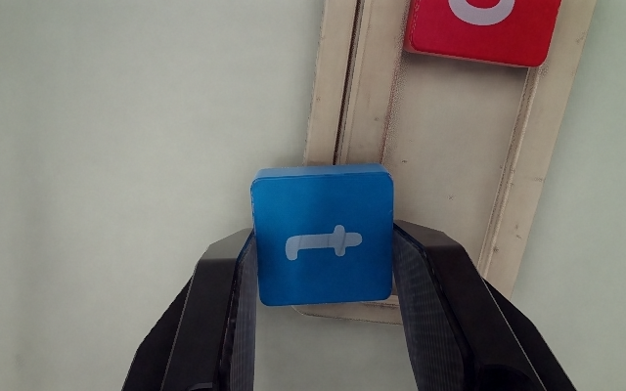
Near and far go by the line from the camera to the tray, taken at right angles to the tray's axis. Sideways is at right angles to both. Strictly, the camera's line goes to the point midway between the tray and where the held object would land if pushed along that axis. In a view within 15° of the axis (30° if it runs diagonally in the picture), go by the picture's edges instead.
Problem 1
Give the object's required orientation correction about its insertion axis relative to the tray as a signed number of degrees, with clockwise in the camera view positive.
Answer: 10°
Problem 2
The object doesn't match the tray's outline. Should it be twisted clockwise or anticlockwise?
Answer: clockwise
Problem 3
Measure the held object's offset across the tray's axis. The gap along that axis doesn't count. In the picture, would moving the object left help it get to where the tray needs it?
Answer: No
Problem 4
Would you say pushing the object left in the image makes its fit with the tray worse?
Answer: Yes
